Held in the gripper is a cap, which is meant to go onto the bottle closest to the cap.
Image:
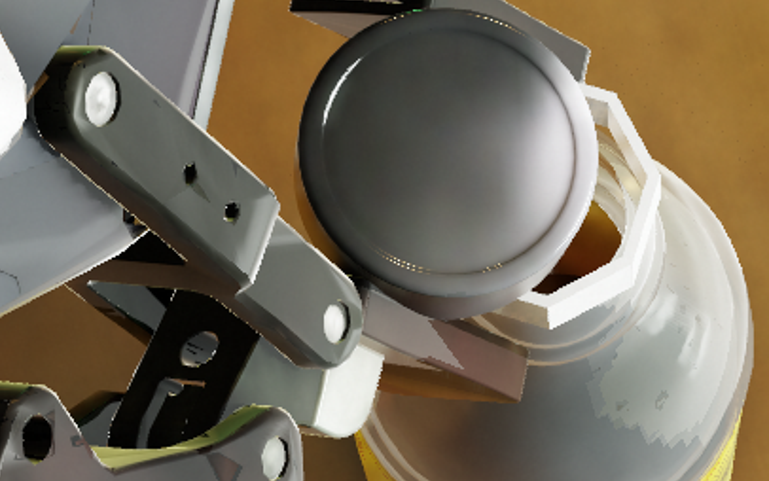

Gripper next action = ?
Tilt the cap's top 7.1 degrees to the left, pivoting on its leading end. Move the cap 12 mm to the right. Then slide it straight on.
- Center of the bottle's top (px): x=535, y=186
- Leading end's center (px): x=437, y=178
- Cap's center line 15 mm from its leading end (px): x=448, y=154
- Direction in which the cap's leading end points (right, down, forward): [-0.07, 0.17, 0.98]
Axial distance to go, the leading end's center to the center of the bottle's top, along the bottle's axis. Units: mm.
Can't tell exactly when looking along the axis: probably 0 to 18 mm. A look from the side would settle it.
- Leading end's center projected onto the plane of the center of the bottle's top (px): x=439, y=190
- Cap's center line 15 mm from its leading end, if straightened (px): x=432, y=151
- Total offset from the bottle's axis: 12 mm
